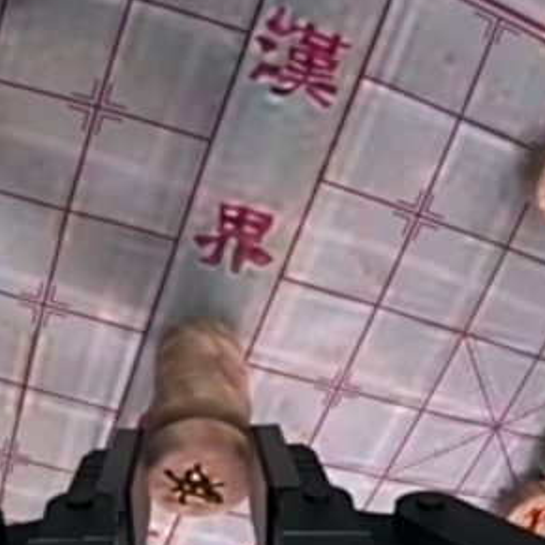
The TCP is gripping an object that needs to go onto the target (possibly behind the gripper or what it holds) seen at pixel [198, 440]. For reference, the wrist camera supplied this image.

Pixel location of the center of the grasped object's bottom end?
(198,453)

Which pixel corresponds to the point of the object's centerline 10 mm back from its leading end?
(199,485)

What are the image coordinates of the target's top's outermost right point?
(251,439)

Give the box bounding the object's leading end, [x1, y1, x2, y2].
[145, 415, 251, 487]

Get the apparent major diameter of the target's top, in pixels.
105 px

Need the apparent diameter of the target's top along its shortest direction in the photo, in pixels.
83 px

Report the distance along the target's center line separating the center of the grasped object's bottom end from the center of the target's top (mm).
2.1 mm

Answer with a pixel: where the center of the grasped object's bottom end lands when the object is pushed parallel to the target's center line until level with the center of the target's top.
(198,448)

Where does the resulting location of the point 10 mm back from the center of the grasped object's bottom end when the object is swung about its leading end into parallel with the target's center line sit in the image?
(199,481)

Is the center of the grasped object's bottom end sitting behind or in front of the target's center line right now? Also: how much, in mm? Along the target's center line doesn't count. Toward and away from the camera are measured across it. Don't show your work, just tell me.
behind, 2.2 mm

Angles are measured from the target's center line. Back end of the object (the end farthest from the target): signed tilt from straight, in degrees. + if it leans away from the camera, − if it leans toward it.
8°

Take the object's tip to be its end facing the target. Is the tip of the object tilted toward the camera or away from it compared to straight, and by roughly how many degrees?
Toward the camera, 8°
